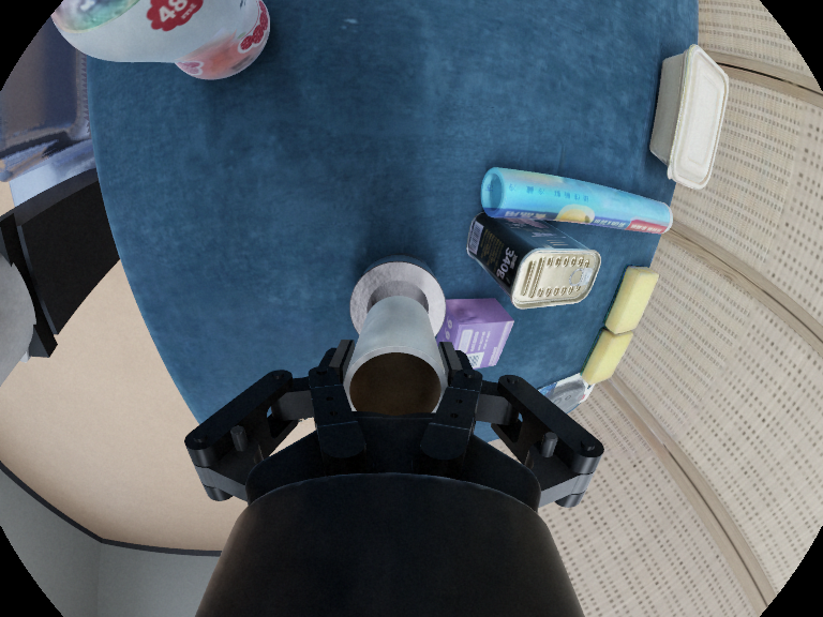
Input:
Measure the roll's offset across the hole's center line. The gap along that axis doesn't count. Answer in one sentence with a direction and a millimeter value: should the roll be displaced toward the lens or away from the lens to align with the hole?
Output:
It should be displaced 3 mm toward the lens.
